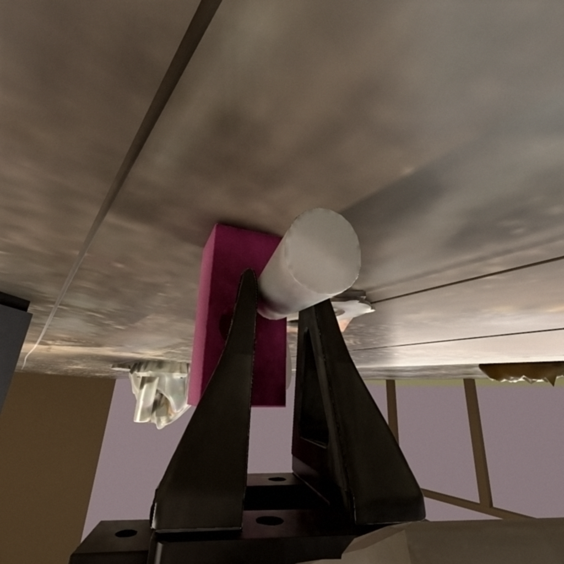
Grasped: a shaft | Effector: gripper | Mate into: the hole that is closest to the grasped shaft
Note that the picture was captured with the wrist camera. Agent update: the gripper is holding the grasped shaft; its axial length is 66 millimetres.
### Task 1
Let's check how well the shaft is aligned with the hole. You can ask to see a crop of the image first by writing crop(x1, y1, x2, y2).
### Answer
crop(190, 150, 470, 430)
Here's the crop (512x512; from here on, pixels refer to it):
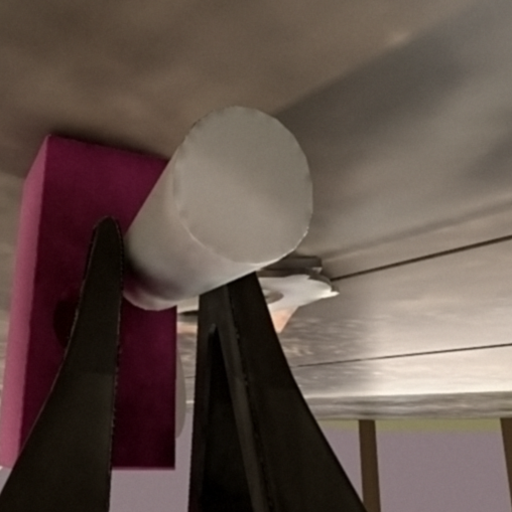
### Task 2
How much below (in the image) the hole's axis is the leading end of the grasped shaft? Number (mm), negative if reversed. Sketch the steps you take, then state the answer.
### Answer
Leading end at (152, 268), hole at (94, 319)
Gap along the axis ≈ 17.7 mm
Pushed straight in, it lands at (127, 285)
Its miss has a component of 36.2 px toward the top of the picture
Scale that way ≈ 3.88 px/mm
Offset = 36.2 / 3.88 = 9.3 mm
Answer: -9.3
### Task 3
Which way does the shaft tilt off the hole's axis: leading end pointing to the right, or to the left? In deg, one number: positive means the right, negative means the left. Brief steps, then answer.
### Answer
Leading end at (152, 268)
50 mm back along its center line: (219, 215)
If it were straight, that would be at (270, 187)
The difference has a component of 49.7 px to the left
At about 5.74 px/mm, that's 49.7 / 5.74 = 8.7 mm
Its tail end leans asin(8.7 / 50) = 10° that way, so its leading end points to the right
Answer: +10
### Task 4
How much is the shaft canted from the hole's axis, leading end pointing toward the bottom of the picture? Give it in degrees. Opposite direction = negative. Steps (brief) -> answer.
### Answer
Leading end at (152, 268)
50 mm back along its center line: (219, 215)
If it were straight, that would be at (270, 187)
The difference has a component of 33.3 px toward the bottom of the picture
At about 6.01 px/mm, that's 33.3 / 6.01 = 5.5 mm
Its tail end leans asin(5.5 / 50) = 6° that way, so its leading end points toward the top of the picture
Answer: -6
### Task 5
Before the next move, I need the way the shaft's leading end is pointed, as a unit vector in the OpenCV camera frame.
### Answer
[-0.23, 0.20, 0.95]
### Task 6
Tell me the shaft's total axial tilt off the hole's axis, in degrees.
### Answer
12°
